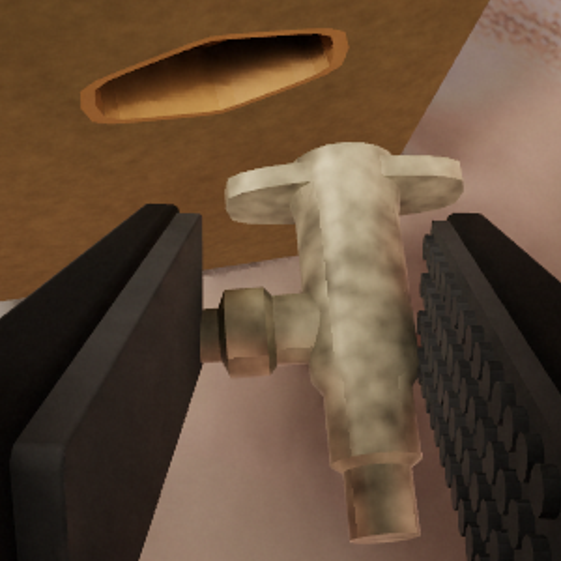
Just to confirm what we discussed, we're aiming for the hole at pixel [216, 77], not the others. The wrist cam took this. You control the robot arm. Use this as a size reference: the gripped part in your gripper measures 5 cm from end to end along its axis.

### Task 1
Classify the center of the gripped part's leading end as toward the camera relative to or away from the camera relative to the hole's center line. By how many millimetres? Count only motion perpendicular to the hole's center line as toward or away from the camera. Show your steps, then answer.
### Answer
Leading end at (341, 172), hole at (216, 77)
Gap along the axis ≈ 15.7 mm
Pushed straight in, it lands at (313, 77)
Its miss has a component of 27.4 px away from the camera
Scale that way ≈ 4.0 px/mm
Offset = 27.4 / 4.0 = 6.8 mm
Final answer: 6.8 mm away
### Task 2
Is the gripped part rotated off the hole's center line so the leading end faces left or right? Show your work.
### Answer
Leading end at (341, 172)
30 mm back along its center line: (366, 379)
If it were straight, that would be at (403, 376)
The difference has a component of 36.9 px left
At about 7.93 px/mm, that's 36.9 / 7.93 = 4.7 mm
Its tail end leans asin(4.7 / 30) = 9° that way, so its leading end points right
Final answer: right
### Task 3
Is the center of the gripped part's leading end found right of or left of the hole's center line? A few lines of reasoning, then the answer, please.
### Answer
Leading end at (341, 172), hole at (216, 77)
Gap along the axis ≈ 15.7 mm
Pushed straight in, it lands at (313, 77)
Its miss has a component of 93.3 px right
Scale that way ≈ 7.11 px/mm
Offset = 93.3 / 7.11 = 13.1 mm
Final answer: right
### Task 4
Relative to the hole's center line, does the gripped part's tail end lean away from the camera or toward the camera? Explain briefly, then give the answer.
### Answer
If it were straight, the gripped part would be seen about 64° from end-on
It's seen about 60° from end-on
Its tail end leans 64 - 60 = 4° toward the camera, so its leading end points away from the camera
Final answer: toward
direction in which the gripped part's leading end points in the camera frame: [-0.08, -0.92, 0.37]
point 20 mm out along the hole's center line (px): (249, 205)
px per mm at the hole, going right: 7.3
